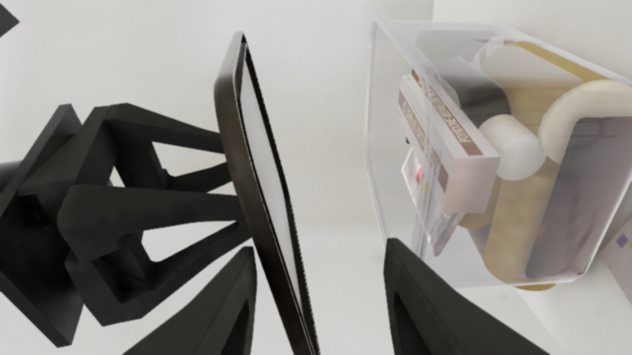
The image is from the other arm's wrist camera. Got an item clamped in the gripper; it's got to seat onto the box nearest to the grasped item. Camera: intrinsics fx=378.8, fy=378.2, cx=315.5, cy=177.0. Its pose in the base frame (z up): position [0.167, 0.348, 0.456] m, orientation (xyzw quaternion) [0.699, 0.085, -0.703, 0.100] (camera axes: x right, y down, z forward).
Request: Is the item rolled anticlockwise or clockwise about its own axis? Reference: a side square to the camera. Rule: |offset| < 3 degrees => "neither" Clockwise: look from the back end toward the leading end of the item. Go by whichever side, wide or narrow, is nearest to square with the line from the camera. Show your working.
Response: Across its leading end, its midline runs from [239, 43] to [303, 266]
Square to the camera, that would run from [244, 49] to [307, 291]
So it's rolled about 25° clockwise
Final answer: clockwise

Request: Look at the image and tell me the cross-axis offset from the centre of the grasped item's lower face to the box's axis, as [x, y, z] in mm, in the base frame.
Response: [-44.3, 9.7, 0.0]

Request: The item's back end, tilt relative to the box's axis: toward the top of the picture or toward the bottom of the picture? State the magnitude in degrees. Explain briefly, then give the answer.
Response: Leading end at [276, 172]
10 mm back along its center line: [257, 176]
If it were straight, that would be at [257, 172]
The difference has a component of 4.3 px toward the bottom of the picture
At about 1.9 px/mm, that's 4.3 / 1.9 = 2.3 mm
Its back end leans asin(2.3 / 10) = 13° that way, so its leading end points toward the top of the picture
Final answer: 13 degrees down

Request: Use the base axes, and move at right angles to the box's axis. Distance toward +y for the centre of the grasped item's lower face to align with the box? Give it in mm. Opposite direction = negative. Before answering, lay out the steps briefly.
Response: Move toward the bottom of the picture ≈ -18.4 mm, along [0.20, -0.98, 0.00]
Move further from the camera ≈ 41.4 mm, along [-0.98, -0.20, 0.00]
y: -18.4 × -0.98 + 41.4 × -0.2 = 9.8 mm
Final answer: 9.8

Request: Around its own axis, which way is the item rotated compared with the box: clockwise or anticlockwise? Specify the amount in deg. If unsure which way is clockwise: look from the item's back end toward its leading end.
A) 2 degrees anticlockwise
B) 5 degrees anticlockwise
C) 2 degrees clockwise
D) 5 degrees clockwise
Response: B

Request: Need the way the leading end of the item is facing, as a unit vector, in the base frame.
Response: [-0.11, 0.21, -0.97]

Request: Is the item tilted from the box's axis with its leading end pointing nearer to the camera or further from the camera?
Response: further

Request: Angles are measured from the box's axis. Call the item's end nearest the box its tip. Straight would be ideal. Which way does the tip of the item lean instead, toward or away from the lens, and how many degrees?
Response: Away from the lens, 4°
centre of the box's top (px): [382, 137]
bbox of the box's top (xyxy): [362, 6, 437, 328]
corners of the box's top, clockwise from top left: [369, 6], [437, 85], [400, 328], [362, 157]
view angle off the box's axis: 81 degrees
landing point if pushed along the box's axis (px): [395, 169]
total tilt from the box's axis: 14 degrees
